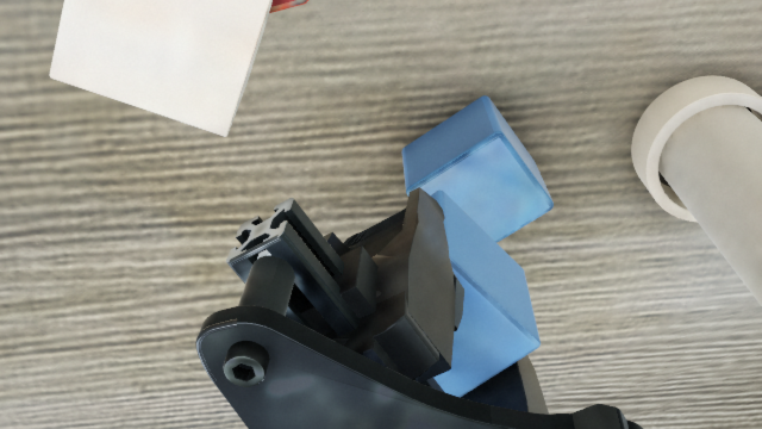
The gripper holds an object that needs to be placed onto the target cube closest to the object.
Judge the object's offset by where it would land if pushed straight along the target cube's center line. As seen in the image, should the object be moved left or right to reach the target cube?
Right
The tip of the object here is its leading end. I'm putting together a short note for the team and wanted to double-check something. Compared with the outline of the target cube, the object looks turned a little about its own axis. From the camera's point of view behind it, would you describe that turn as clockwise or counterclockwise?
Counterclockwise
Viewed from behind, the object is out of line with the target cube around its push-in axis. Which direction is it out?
Counterclockwise
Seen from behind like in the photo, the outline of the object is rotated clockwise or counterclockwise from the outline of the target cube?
counterclockwise
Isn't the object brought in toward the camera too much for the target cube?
Yes
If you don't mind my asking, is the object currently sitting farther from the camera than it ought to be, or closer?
closer
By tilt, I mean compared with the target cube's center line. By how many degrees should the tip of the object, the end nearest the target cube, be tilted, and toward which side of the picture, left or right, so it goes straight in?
3° to the left
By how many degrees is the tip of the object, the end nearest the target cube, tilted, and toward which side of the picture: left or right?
3° to the right
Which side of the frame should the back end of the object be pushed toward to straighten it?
Right
